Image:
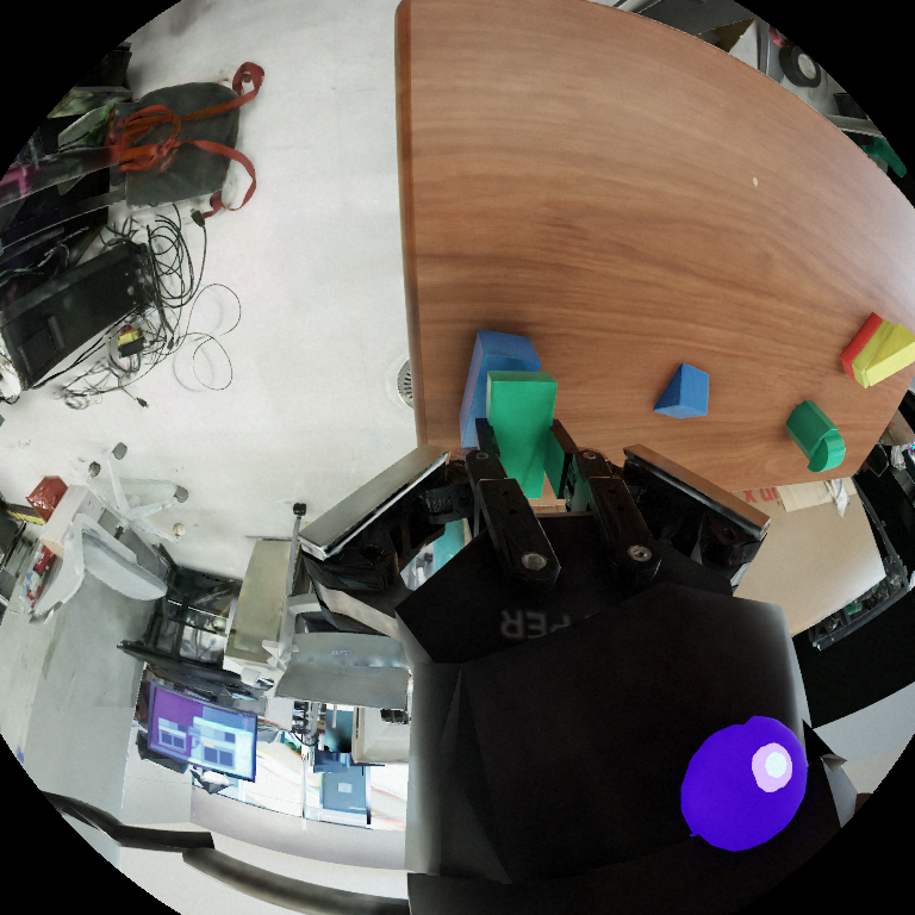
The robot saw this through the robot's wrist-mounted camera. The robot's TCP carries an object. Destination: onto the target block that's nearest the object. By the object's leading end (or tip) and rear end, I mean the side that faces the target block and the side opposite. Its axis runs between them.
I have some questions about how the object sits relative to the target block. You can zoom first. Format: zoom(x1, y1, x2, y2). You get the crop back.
zoom(380, 290, 610, 520)
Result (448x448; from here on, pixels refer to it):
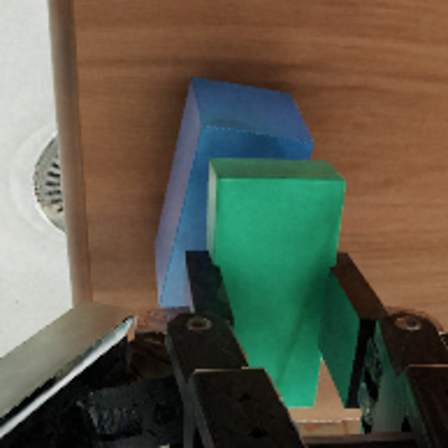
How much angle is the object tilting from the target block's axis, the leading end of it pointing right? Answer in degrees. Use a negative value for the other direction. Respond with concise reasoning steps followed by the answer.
Leading end at [260, 275]
10 mm back along its center line: [267, 294]
If it were straight, that would be at [267, 302]
The difference has a component of 2.0 px right
At about 4.24 px/mm, that's 2.0 / 4.24 = 0.5 mm
Its rear end leans asin(0.5 / 10) = 3° that way, so its leading end points left
Answer: -3
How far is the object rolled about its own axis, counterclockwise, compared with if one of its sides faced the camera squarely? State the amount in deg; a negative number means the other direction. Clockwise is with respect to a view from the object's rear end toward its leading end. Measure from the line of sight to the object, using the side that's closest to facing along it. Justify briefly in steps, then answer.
Across its leading end, its midline runs from [204, 275] to [315, 275]
Square to the camera, that would run from [207, 294] to [314, 256]
So it's rolled about 22° clockwise
Answer: -22
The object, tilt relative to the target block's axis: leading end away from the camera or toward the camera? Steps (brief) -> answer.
Leading end at [260, 275]
10 mm back along its center line: [267, 294]
If it were straight, that would be at [267, 302]
The difference has a component of 7.0 px toward the camera
At about 3.13 px/mm, that's 7.0 / 3.13 = 2.2 mm
Its rear end leans asin(2.2 / 10) = 13° that way, so its leading end points away from the camera
Answer: Away
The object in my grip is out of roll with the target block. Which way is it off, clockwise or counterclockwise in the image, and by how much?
Counterclockwise, by 9°.
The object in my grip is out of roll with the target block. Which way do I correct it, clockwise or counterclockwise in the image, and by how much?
Clockwise, by 9°.
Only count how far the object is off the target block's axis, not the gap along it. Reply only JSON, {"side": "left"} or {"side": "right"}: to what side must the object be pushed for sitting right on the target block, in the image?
{"side": "left"}
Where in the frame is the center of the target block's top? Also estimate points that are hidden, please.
[231, 230]
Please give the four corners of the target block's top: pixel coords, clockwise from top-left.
[201, 123], [316, 143], [254, 318], [157, 307]
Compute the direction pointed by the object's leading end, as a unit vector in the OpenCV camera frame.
[-0.03, -0.51, 0.86]
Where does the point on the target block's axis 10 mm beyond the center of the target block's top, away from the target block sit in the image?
[236, 253]
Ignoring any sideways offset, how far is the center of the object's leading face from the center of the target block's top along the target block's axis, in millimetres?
18.9 mm
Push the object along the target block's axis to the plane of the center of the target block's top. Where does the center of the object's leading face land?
[249, 230]
